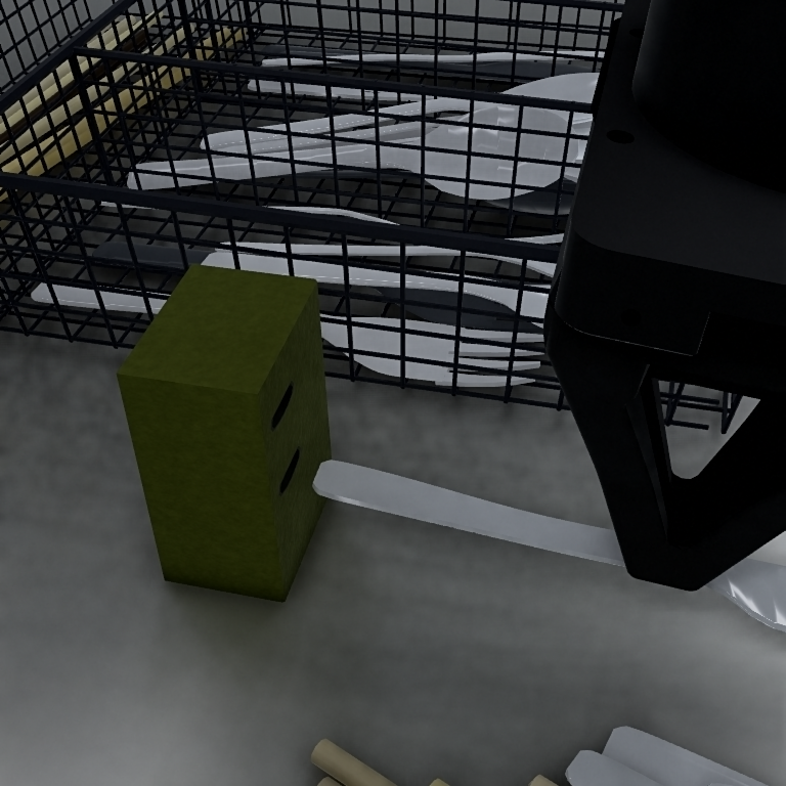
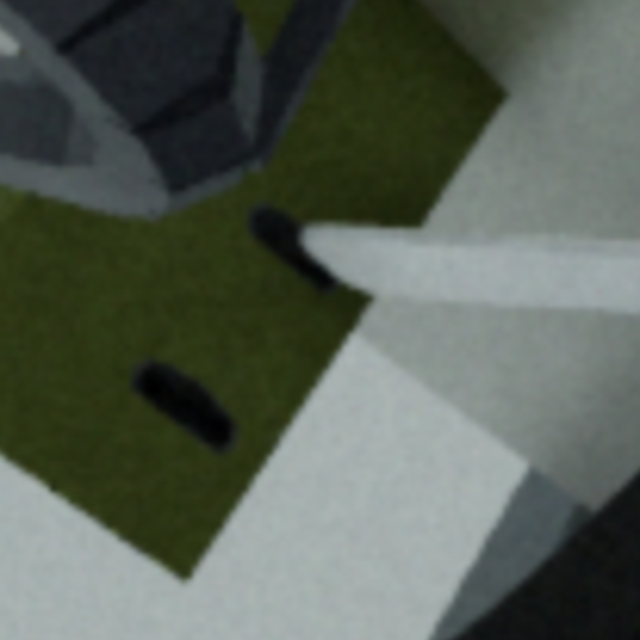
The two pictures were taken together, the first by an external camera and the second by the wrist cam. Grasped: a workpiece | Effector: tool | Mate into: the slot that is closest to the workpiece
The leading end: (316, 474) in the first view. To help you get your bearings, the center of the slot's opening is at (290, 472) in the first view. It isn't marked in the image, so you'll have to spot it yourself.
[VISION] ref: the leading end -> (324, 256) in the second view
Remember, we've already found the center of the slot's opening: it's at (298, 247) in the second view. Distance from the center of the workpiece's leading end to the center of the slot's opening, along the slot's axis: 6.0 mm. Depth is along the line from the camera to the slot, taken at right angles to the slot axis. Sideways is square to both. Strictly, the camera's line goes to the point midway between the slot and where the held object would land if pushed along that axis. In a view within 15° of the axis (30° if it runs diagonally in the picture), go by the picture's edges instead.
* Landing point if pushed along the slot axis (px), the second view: (294, 247)
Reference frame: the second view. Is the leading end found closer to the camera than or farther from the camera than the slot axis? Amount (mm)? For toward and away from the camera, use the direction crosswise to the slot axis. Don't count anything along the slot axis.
0 mm
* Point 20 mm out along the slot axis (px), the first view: (378, 486)
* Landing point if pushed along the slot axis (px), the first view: (290, 470)
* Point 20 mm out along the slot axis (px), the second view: (405, 279)
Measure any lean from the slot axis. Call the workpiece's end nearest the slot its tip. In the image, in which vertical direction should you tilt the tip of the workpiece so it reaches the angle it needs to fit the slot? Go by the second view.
Up
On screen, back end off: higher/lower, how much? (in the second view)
Higher, 5.7°
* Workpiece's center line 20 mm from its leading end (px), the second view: (452, 272)
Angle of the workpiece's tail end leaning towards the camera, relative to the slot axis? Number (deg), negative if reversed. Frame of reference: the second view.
-2.7
